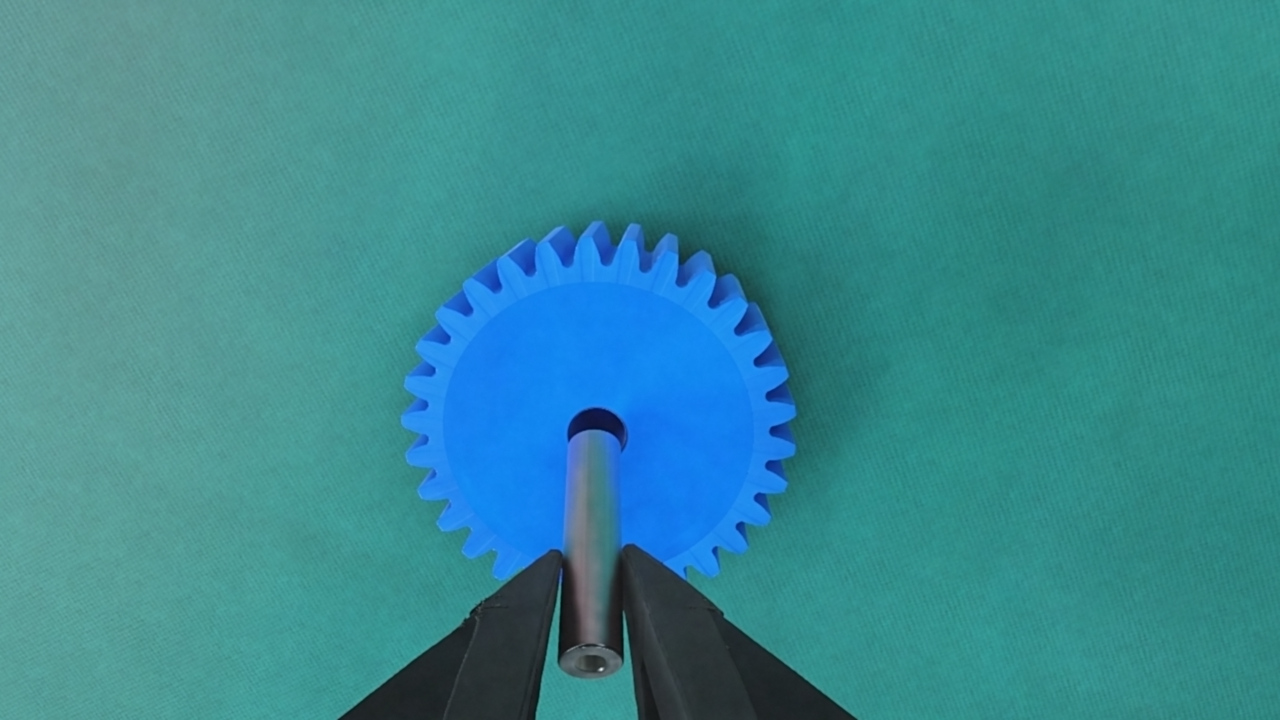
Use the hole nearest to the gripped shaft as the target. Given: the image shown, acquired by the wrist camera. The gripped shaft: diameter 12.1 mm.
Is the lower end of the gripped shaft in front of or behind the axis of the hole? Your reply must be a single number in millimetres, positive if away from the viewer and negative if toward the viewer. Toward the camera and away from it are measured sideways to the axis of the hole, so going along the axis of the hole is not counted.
-2
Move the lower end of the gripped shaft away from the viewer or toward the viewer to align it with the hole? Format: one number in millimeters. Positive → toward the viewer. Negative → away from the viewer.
-2
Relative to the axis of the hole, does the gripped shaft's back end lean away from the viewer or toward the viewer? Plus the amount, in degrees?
away, 23°
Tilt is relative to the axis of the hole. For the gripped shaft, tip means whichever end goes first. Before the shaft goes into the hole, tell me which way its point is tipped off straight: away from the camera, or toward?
Toward
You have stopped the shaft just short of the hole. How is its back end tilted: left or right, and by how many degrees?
Right, 9°
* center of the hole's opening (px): [597, 435]
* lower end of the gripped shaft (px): [594, 446]
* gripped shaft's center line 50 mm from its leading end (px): [591, 646]
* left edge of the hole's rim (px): [569, 428]
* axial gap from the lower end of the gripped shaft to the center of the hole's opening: 13 mm
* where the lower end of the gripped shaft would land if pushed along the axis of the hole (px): [599, 426]
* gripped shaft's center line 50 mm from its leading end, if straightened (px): [567, 558]
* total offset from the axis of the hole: 2 mm
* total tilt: 25°
